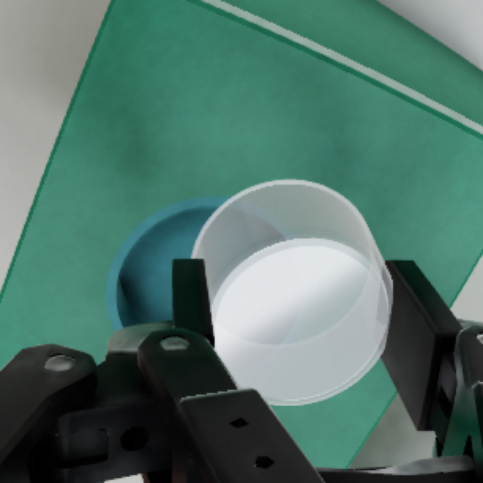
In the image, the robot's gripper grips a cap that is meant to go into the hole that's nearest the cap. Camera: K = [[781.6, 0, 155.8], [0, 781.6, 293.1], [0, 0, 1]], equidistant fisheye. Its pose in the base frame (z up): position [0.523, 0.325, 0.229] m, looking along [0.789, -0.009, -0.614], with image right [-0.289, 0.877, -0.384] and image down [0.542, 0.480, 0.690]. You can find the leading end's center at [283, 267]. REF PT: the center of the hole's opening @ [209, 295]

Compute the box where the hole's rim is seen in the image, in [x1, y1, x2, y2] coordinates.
[116, 206, 302, 375]

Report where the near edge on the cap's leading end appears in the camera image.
[265, 181]

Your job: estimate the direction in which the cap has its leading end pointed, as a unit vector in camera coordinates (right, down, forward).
[0.00, -0.49, 0.87]

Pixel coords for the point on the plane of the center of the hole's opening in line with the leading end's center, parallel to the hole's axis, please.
[281, 261]

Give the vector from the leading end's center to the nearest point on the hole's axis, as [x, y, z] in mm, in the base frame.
[12.9, -11.2, 9.8]

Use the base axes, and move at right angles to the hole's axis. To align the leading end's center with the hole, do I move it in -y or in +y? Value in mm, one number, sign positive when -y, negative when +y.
11.2

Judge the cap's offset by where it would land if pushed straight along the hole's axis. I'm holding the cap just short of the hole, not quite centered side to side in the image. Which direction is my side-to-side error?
Rightward.

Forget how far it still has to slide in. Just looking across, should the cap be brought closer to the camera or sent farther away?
farther away

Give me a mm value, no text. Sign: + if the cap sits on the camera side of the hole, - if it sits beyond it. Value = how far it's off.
4.9

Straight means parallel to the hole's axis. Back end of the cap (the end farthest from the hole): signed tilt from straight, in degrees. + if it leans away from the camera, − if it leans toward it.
3°

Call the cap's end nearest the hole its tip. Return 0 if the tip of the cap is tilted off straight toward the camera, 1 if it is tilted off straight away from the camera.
0
